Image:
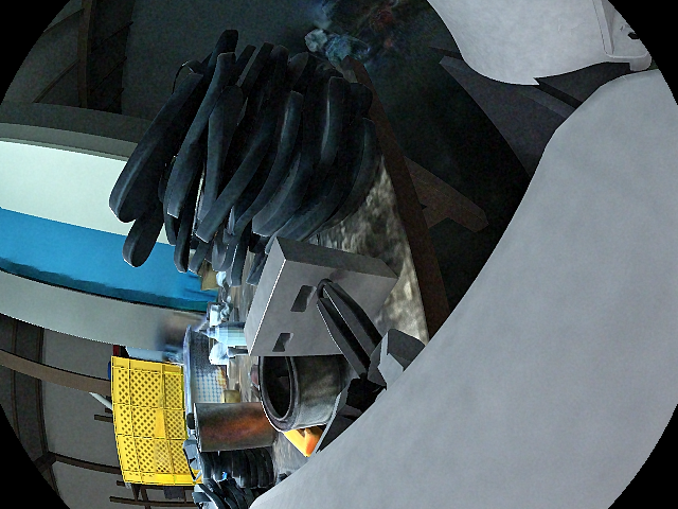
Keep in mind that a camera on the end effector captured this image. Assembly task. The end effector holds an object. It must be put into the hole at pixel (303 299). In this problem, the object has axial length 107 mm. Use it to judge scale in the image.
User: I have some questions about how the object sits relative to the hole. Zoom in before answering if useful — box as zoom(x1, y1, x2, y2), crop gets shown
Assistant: zoom(250, 210, 430, 390)
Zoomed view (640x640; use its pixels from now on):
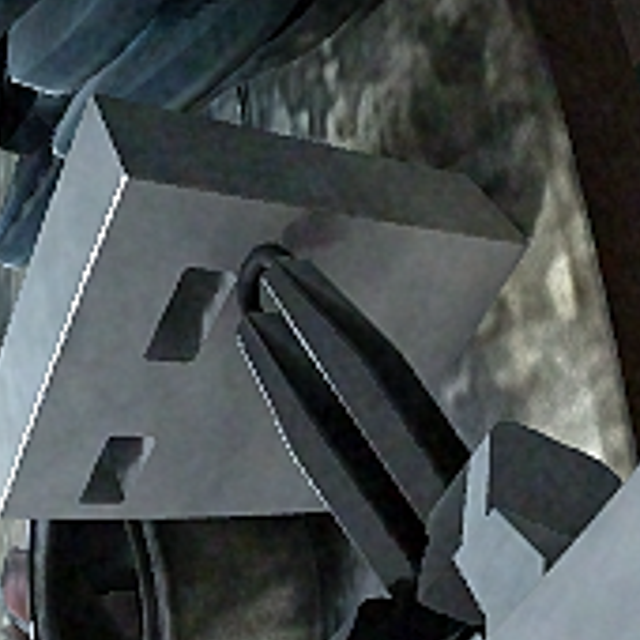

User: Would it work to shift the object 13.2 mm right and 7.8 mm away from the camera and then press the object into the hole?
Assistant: No. That move goes the wrong way. Swing the object's tail end 3° left, pivoting on its leading end. Move the object 13.2 mm left and 7.8 mm away from the camera. Then slide it straight in.
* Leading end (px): (247, 259)
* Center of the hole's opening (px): (189, 317)
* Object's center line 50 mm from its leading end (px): (403, 487)
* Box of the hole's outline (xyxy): [141, 266, 238, 363]
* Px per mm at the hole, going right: 5.8
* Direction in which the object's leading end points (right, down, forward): [-0.46, -0.53, 0.72]
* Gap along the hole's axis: 1.5 mm
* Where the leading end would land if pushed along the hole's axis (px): (244, 254)
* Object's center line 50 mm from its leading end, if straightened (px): (382, 493)
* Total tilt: 4°
